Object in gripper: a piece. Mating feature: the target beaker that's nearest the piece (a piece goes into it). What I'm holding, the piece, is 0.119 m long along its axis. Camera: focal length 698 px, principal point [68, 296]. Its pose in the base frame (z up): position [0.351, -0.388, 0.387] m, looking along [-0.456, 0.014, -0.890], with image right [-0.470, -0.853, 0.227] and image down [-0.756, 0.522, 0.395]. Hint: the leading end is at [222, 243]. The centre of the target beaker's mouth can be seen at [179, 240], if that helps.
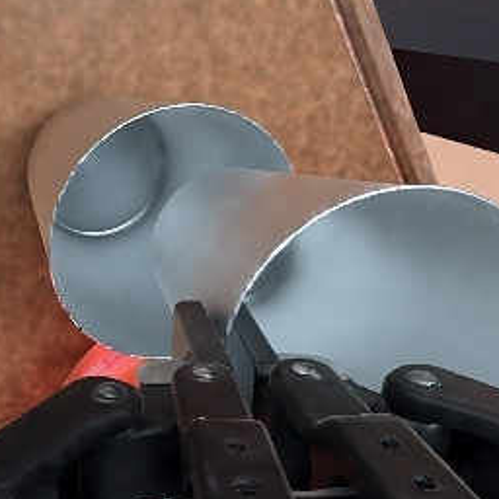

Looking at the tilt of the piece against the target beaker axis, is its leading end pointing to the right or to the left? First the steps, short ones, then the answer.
Leading end at [222, 243]
50 mm back along its center line: [272, 279]
If it were straight, that would be at [289, 294]
The difference has a component of 17.4 px to the left
At about 2.87 px/mm, that's 17.4 / 2.87 = 6.1 mm
Its back end leans asin(6.1 / 50) = 7° that way, so its leading end points to the right
Final answer: Right
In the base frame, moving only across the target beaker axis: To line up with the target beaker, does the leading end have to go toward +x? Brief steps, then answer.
Move to the right ≈ -7.4 mm, along [-0.48, -0.88, 0.00]
Move toward the bottom of the picture ≈ 7.1 mm, along [-0.88, 0.48, 0.00]
x: -7.4 × -0.48 + 7.1 × -0.88 = -2.7 mm
Final answer: No
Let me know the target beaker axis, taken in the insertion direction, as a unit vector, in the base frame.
[0.00, 0.00, -1.00]
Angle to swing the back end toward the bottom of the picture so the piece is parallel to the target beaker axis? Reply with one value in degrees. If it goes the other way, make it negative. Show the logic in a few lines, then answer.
Leading end at [222, 243]
50 mm back along its center line: [272, 279]
If it were straight, that would be at [289, 294]
The difference has a component of 16.4 px toward the top of the picture
At about 2.91 px/mm, that's 16.4 / 2.91 = 5.6 mm
Its back end leans asin(5.6 / 50) = 6° that way, so its leading end points toward the bottom of the picture
Final answer: 6
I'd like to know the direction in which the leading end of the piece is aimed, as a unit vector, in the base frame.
[-0.16, -0.05, -0.99]
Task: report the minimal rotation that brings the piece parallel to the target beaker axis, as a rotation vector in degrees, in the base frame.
[3, -9, 0]
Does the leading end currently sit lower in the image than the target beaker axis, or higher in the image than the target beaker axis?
Higher
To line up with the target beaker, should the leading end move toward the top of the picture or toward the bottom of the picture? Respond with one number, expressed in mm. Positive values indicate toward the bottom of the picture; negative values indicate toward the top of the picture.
7.1
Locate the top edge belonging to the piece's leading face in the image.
[226, 170]
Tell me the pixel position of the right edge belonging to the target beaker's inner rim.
[298, 231]
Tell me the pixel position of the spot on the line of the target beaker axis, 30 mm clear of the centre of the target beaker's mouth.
[208, 266]
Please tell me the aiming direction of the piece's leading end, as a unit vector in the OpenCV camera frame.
[-0.11, -0.30, 0.95]
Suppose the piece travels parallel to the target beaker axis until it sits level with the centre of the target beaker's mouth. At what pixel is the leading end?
[196, 223]
